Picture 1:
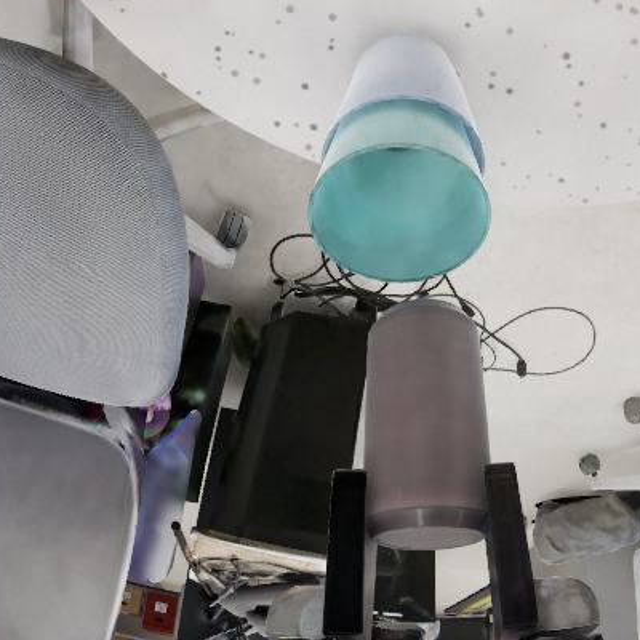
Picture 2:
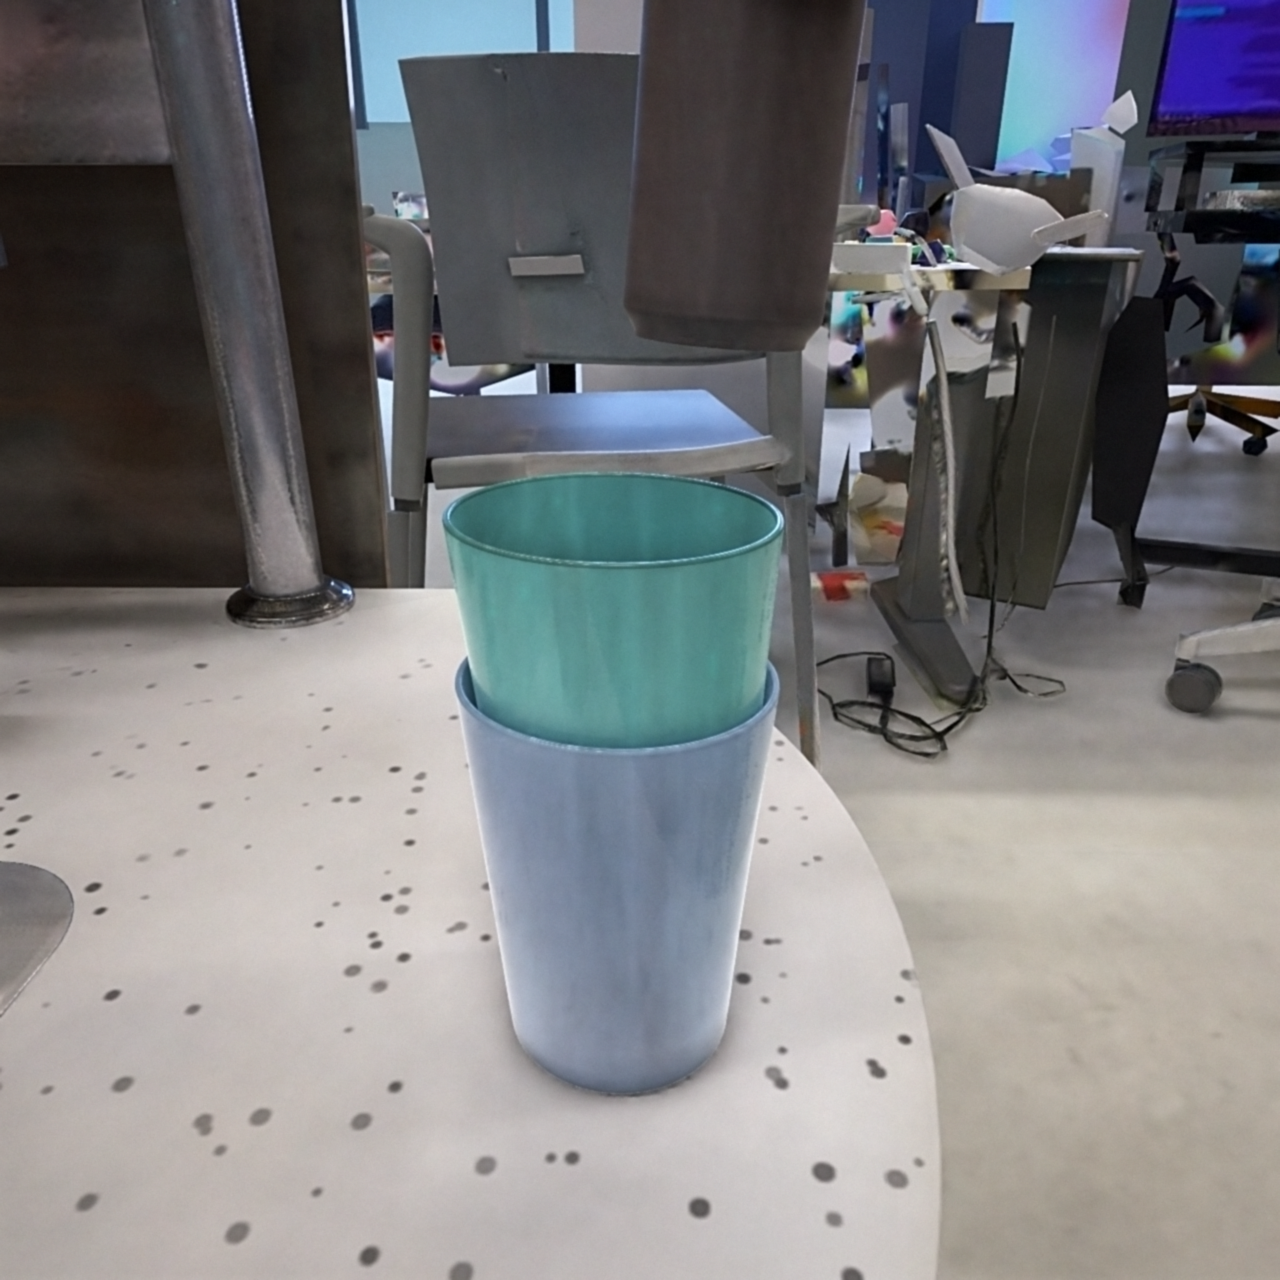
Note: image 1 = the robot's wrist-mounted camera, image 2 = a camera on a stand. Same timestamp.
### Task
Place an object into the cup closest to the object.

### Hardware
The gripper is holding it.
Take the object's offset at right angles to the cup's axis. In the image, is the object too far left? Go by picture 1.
No
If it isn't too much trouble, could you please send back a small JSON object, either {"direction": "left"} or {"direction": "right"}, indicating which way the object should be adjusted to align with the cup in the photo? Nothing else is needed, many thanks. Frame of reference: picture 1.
{"direction": "left"}
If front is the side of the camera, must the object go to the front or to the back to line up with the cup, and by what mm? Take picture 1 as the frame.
To the front, 16 mm.
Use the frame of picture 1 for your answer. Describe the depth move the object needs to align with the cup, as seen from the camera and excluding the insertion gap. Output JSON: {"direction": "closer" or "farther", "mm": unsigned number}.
{"direction": "closer", "mm": 16}
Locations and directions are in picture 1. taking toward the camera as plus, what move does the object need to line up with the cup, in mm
+16 mm
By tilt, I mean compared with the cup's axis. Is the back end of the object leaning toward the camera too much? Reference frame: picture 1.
No
